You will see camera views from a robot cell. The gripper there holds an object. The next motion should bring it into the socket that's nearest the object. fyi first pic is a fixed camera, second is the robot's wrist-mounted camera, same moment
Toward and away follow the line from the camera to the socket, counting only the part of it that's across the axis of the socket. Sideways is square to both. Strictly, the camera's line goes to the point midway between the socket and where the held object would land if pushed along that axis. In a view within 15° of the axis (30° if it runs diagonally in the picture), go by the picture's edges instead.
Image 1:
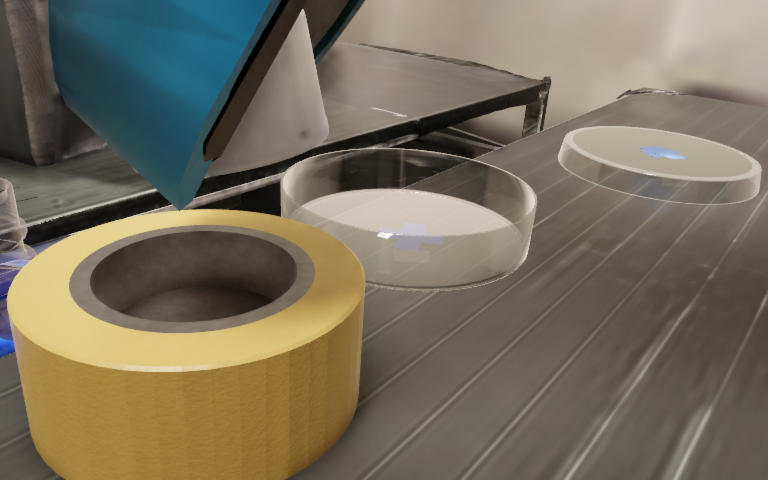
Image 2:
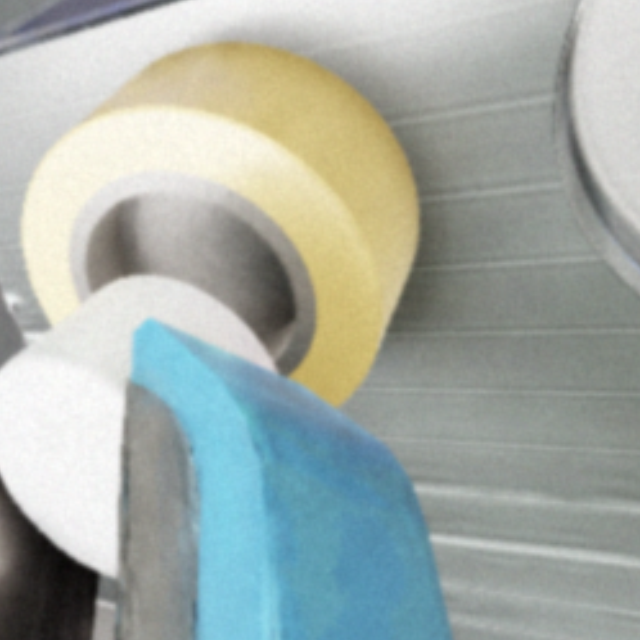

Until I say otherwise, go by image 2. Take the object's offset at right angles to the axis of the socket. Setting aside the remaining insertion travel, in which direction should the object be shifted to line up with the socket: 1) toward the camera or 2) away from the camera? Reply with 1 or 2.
2
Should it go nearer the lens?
No
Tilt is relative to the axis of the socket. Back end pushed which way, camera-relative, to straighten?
Away from the camera.
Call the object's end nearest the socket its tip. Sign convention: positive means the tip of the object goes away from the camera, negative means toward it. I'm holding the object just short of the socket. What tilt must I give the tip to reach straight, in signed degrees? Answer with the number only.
-2
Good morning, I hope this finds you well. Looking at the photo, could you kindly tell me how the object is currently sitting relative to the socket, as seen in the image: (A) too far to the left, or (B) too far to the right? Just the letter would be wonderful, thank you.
B
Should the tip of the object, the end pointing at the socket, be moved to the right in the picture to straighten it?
No
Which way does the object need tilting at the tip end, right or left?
Left
